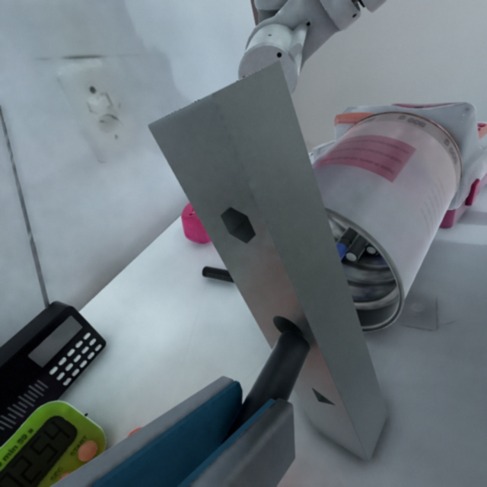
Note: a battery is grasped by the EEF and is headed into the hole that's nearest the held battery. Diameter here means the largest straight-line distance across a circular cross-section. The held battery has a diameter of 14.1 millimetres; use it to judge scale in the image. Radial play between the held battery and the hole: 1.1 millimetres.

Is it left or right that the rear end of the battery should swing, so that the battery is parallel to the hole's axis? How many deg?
6° left
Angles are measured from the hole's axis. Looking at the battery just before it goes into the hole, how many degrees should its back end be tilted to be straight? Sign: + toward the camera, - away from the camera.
-7°
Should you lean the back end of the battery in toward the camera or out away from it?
away
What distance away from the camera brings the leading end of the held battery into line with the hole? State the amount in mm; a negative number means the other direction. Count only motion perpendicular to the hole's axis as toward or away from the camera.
-2.1
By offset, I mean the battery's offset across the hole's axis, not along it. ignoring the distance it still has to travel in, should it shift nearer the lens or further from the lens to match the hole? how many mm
nearer the lens, 2.1 mm
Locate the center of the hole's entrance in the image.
(288, 329)
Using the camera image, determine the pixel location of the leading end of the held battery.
(296, 339)
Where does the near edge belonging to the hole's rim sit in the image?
(292, 322)
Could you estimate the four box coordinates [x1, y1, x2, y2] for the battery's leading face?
[282, 328, 311, 349]
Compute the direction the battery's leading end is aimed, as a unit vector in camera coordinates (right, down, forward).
[0.51, -0.57, 0.65]
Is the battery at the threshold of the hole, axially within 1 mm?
yes
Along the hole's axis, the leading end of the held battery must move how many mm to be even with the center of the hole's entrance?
0.5 mm
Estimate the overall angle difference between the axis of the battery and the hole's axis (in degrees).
9
